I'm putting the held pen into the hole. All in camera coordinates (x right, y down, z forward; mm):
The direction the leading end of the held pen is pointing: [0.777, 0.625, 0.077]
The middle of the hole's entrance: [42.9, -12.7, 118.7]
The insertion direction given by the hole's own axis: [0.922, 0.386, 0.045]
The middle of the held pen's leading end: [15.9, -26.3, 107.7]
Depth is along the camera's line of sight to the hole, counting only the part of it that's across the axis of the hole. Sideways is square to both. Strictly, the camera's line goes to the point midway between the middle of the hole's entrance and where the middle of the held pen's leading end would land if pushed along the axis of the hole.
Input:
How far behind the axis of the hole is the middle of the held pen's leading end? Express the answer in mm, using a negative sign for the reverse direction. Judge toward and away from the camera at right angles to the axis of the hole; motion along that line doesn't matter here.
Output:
-8.9
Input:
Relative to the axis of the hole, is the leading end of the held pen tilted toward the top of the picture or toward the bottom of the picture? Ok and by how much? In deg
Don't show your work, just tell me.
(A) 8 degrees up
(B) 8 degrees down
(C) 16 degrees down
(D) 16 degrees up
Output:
C
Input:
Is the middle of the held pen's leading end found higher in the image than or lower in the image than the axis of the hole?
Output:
higher
